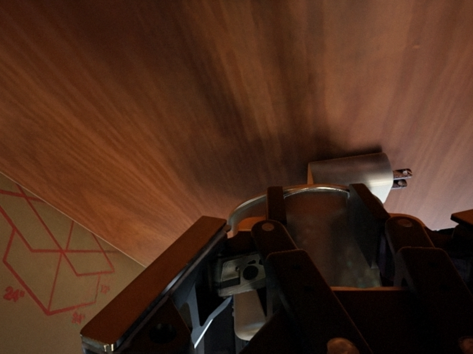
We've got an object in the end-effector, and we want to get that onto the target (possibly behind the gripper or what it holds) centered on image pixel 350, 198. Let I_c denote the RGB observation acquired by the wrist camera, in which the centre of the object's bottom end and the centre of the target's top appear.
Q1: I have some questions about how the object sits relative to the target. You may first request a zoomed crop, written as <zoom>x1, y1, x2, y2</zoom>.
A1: <zoom>150, 84, 420, 354</zoom>
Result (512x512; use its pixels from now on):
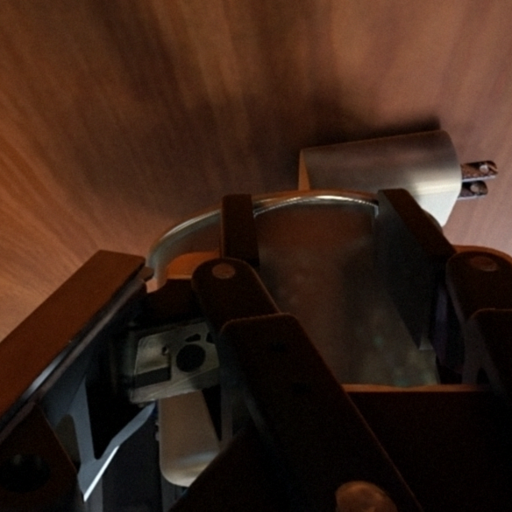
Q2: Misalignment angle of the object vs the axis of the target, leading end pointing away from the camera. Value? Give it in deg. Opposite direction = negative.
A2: -3
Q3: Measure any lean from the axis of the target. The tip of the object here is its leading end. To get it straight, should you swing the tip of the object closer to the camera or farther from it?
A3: farther
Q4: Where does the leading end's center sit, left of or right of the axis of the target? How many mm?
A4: 32 mm left
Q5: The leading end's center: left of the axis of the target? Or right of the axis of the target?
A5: Left
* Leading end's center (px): [289, 254]
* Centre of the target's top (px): [380, 217]
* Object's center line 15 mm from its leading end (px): [294, 298]
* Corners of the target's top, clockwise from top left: [311, 205], [464, 186], [444, 229], [308, 245]
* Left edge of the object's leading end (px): [150, 272]
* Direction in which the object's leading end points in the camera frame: [-0.02, -0.88, 0.48]
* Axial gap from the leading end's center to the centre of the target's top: 9 mm
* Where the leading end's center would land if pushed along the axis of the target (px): [285, 230]
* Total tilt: 5°
